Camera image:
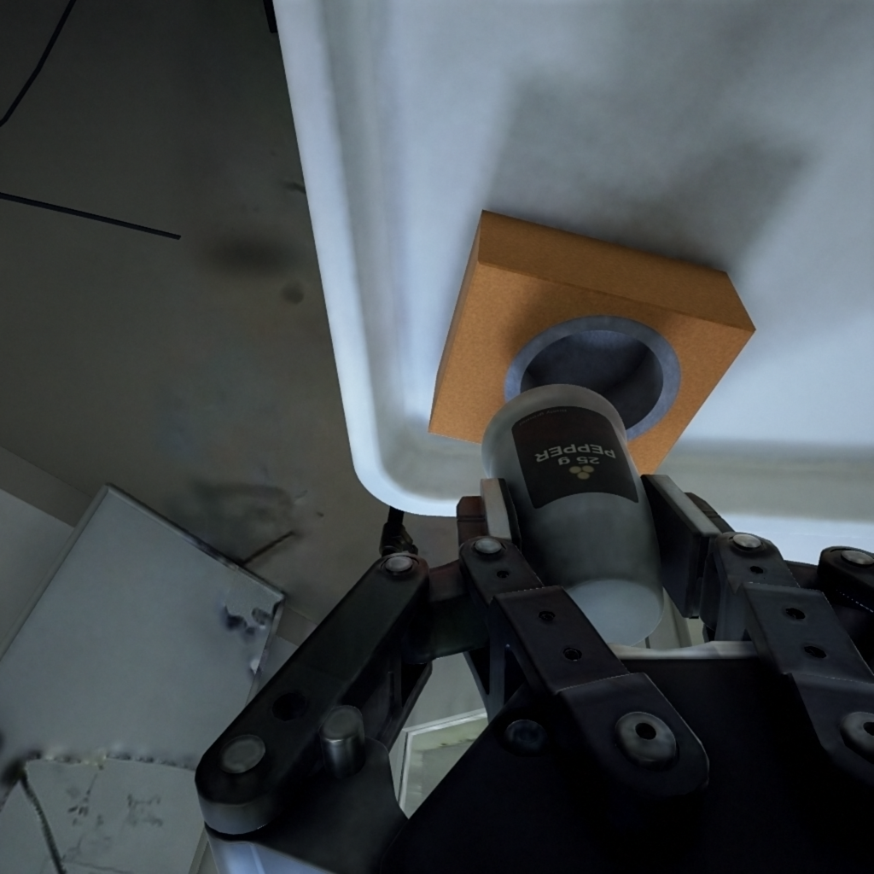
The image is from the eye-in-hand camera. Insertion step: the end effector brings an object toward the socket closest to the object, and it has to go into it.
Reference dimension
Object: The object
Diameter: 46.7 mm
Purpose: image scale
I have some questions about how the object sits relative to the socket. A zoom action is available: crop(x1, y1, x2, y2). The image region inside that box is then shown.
crop(280, 220, 780, 720)
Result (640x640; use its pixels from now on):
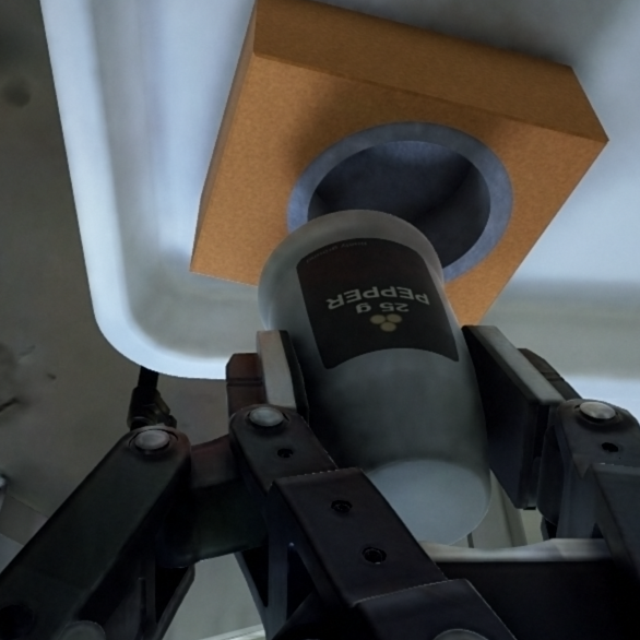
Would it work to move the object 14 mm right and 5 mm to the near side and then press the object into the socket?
Not yet. Tilt the object's tail end 7.7° left and 9.2° to the far side, pivoting on its leading end. Then make that move, and push it straight in.
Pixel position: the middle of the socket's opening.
(396, 216)
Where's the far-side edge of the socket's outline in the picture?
(401, 280)
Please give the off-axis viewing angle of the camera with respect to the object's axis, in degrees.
35.7°
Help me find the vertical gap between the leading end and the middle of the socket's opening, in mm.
20 mm
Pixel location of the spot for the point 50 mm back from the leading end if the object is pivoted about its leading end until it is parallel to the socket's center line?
(358, 457)
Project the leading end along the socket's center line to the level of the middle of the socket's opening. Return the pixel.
(344, 238)
